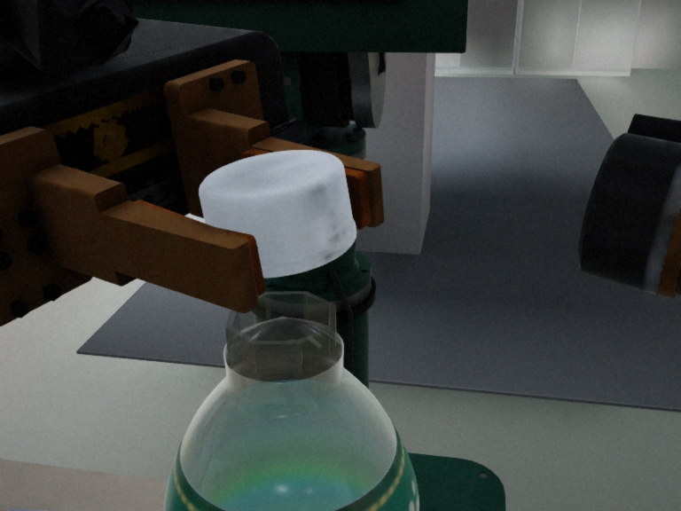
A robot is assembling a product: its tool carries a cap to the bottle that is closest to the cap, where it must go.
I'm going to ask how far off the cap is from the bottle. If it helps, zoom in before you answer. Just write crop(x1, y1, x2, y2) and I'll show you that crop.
crop(180, 170, 430, 420)
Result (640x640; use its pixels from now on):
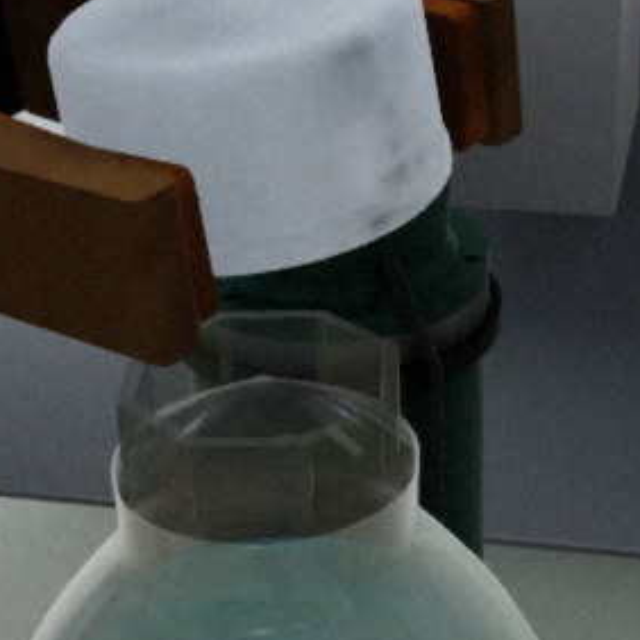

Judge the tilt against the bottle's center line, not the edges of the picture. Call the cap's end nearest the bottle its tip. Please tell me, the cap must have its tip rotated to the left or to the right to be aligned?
To the left.

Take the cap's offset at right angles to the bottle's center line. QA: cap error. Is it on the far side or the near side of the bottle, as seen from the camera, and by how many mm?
Near side, 1 mm

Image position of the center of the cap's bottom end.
[267, 190]

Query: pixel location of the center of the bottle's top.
[261, 373]

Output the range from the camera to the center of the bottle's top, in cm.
15.4 cm

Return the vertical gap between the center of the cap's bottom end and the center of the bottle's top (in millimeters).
17 mm

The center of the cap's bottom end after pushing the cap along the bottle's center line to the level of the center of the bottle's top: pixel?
[277, 377]

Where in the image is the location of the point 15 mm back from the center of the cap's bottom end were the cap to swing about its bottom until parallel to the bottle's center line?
[257, 12]

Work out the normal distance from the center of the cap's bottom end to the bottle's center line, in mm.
2 mm
